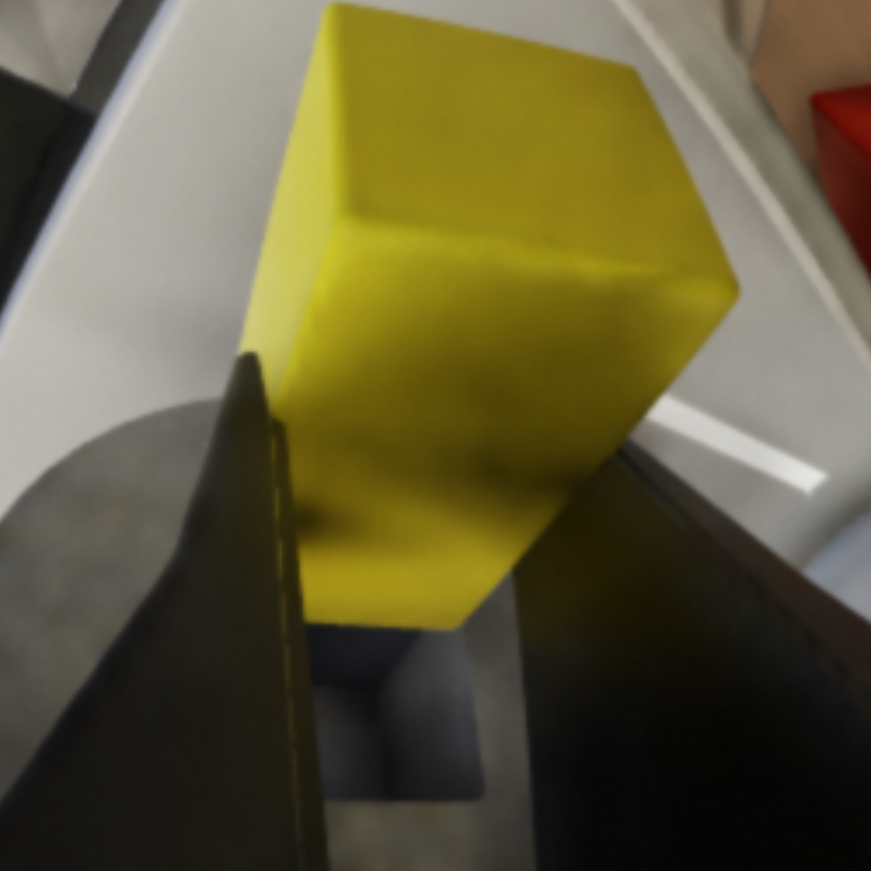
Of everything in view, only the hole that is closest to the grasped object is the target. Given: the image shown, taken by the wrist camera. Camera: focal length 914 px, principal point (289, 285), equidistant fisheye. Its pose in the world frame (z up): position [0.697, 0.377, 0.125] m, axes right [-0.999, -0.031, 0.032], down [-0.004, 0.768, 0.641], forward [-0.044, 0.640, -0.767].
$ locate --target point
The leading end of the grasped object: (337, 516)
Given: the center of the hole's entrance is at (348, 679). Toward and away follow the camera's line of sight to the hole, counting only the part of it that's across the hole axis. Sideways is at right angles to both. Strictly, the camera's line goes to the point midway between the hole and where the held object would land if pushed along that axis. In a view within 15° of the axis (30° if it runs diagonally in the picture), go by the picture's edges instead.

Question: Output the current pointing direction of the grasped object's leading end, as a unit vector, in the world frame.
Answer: [0.15, 0.98, -0.14]

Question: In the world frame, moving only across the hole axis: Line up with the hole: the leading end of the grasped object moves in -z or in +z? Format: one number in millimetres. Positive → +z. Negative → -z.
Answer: 15.0

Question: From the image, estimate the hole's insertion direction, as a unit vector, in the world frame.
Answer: [0.20, 0.98, 0.00]

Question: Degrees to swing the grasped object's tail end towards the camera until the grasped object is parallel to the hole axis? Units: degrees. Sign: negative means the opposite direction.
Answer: -8

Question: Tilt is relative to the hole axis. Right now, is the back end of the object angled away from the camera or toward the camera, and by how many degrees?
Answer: Toward the camera, 8 degrees

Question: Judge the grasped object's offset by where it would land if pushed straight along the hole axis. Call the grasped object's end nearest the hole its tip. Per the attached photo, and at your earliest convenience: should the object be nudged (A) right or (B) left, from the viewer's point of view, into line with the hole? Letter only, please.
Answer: A

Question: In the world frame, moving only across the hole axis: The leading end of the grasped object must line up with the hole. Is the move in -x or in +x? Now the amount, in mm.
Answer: 4.5 mm -x

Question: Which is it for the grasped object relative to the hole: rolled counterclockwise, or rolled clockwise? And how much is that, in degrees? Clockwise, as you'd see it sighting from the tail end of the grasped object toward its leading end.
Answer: 0°

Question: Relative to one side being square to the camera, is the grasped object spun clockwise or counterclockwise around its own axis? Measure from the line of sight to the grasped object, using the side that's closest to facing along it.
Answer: Counterclockwise

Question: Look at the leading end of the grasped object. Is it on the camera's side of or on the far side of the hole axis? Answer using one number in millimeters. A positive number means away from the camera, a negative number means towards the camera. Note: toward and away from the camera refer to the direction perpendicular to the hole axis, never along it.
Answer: 11.0

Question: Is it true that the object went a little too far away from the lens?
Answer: Yes
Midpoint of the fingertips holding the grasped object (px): (388, 395)
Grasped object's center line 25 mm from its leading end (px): (393, 400)
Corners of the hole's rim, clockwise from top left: (220, 557), (456, 582), (486, 802), (212, 792)
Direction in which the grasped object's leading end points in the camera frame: [-0.19, 0.66, 0.72]
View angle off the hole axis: 31°
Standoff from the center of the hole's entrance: 14.3 mm
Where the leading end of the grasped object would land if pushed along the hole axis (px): (307, 577)
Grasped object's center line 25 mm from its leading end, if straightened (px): (402, 375)
